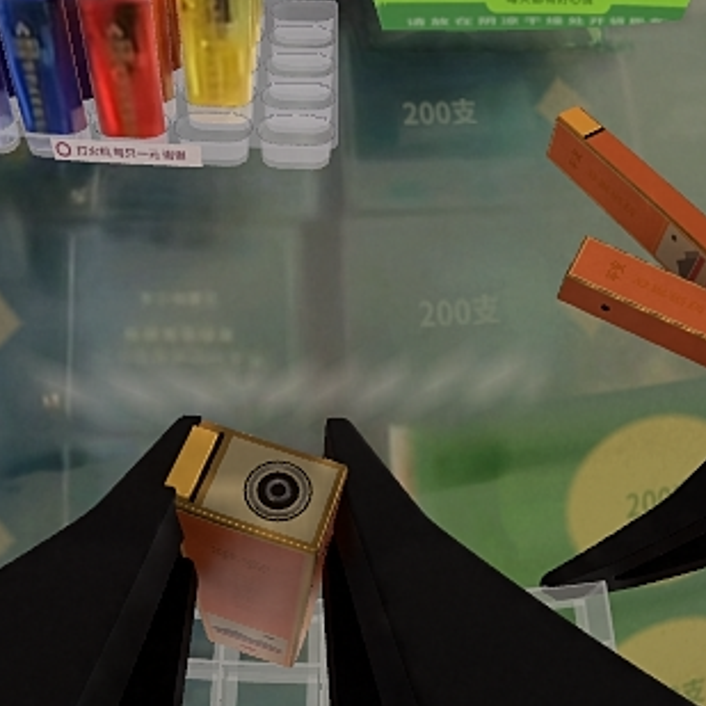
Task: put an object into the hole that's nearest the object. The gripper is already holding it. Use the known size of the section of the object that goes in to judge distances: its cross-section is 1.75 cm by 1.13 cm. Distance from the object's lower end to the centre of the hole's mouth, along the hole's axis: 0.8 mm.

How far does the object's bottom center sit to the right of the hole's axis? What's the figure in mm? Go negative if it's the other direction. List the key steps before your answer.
Bottom at (259, 630), hole at (273, 632)
Gap along the axis ≈ 0.8 mm
Pushed straight in, it lands at (259, 630)
Its miss has a component of 13.6 px to the left
Scale that way ≈ 5.19 px/mm
Offset = 13.6 / 5.19 = 2.6 mm
Answer: -2.6

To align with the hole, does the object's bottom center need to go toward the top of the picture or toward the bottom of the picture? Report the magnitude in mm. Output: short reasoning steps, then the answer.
Bottom at (259, 630), hole at (273, 632)
Gap along the axis ≈ 0.8 mm
Pushed straight in, it lands at (259, 630)
Its miss has a component of 1.3 px toward the top of the picture
Scale that way ≈ 4.67 px/mm
Offset = 1.3 / 4.67 = 0.3 mm
Answer: 0.3 mm down

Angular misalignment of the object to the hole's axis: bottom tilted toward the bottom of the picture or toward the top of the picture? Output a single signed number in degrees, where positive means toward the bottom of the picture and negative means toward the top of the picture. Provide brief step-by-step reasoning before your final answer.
Bottom at (259, 630)
50 mm back along its center line: (258, 562)
If it were straight, that would be at (251, 555)
The difference has a component of 7.4 px toward the bottom of the picture
At about 6.43 px/mm, that's 7.4 / 6.43 = 1.2 mm
Its back end leans asin(1.2 / 50) = 1° that way, so its bottom points toward the top of the picture
Answer: -1

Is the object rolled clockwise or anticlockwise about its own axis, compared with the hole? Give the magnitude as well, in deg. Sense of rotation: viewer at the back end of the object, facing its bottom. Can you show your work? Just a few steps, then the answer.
Across its bottom, its midline runs from (217, 615) to (302, 644)
Matched to the hole, that would run from (214, 628) to (304, 630)
So it's rolled about 19° clockwise
Answer: 19° clockwise

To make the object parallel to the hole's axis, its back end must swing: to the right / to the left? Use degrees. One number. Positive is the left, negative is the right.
1

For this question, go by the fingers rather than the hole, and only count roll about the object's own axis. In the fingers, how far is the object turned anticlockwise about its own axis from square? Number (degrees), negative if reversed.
-19

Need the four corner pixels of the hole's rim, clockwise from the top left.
(227, 601), (320, 602), (320, 662), (224, 661)

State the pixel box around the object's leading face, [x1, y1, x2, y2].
[206, 591, 312, 669]

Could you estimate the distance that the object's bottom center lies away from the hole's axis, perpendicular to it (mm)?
2.6
